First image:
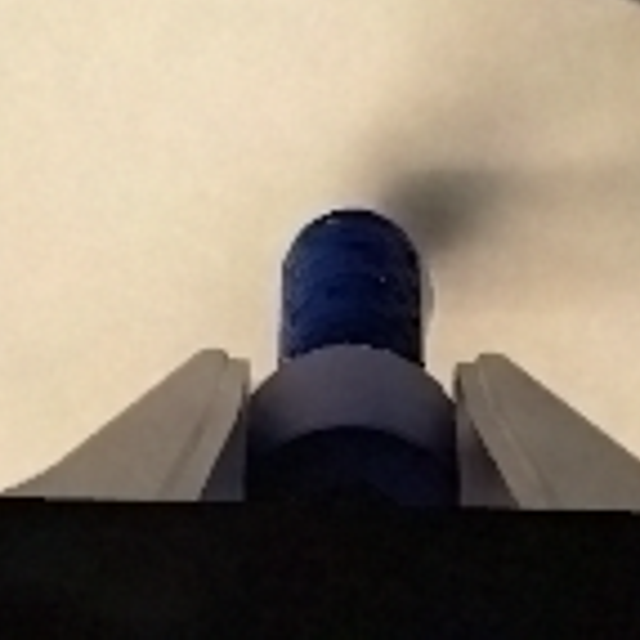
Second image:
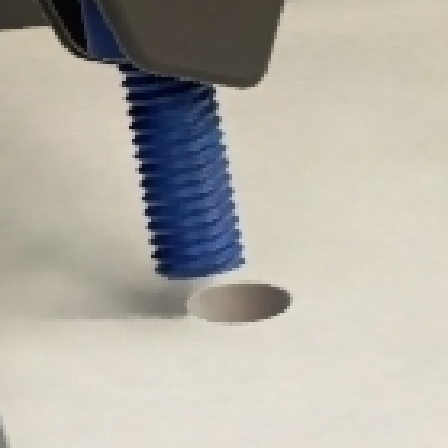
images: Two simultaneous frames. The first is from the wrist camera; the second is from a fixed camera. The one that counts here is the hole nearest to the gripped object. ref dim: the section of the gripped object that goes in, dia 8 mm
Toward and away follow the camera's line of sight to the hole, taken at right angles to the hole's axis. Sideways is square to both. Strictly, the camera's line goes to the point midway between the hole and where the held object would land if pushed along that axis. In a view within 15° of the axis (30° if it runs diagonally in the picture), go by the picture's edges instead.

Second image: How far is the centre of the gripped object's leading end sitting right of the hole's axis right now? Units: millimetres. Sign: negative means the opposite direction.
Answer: -3.1
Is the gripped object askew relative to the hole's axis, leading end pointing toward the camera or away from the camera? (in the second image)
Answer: toward
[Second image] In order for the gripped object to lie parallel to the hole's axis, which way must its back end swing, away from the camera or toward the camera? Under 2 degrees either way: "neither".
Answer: toward
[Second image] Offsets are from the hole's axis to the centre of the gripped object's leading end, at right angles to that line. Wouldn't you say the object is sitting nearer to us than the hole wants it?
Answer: Yes
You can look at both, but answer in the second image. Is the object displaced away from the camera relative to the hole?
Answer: No
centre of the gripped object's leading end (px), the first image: (351, 271)
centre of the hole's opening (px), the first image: (358, 293)
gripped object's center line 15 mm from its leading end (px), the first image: (351, 409)
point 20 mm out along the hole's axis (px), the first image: (282, 481)
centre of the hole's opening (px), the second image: (238, 302)
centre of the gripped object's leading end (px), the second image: (200, 268)
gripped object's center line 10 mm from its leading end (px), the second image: (181, 157)
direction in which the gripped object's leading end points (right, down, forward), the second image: [0.16, 0.95, 0.26]
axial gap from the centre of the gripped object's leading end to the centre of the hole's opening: 3.8 mm
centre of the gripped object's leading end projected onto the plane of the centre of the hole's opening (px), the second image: (203, 309)
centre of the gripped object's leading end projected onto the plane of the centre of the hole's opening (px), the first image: (364, 240)
